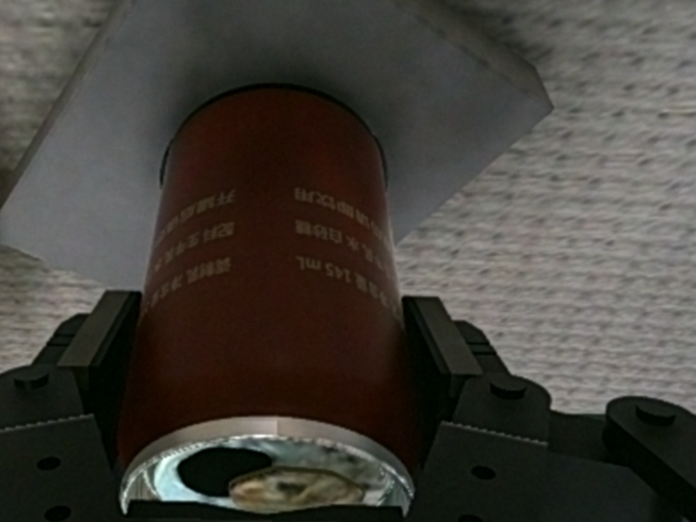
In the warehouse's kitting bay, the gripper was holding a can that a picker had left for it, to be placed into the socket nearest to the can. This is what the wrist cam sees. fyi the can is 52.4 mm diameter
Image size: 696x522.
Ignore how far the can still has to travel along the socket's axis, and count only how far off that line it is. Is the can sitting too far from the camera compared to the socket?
No
